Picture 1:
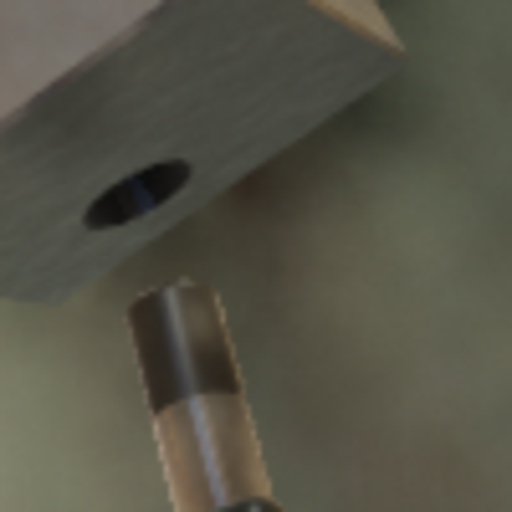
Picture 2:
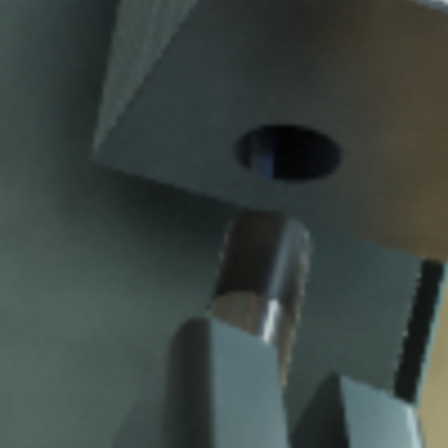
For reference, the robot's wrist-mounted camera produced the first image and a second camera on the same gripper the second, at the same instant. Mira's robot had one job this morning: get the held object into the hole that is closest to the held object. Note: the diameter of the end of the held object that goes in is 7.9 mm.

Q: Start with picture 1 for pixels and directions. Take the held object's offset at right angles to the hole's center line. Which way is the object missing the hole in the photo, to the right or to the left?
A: It's missing it to the left.
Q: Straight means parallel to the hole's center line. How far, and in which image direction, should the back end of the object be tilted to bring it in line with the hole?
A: 13° to the right
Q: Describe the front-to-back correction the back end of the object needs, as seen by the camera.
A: Leaning away from the camera
